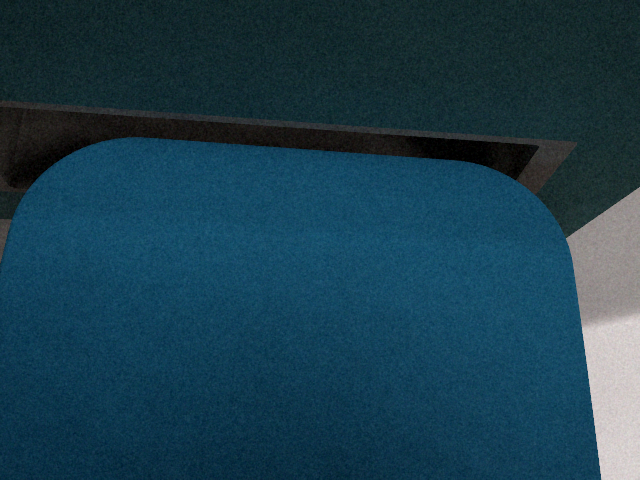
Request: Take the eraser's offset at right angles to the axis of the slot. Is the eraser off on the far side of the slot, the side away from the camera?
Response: Yes
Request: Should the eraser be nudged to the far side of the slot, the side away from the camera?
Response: No
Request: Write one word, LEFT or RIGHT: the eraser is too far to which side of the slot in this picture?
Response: RIGHT
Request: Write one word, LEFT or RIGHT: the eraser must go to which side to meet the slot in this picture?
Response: LEFT
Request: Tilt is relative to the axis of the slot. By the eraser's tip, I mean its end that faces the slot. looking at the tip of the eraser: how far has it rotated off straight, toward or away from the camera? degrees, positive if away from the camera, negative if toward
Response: +9°
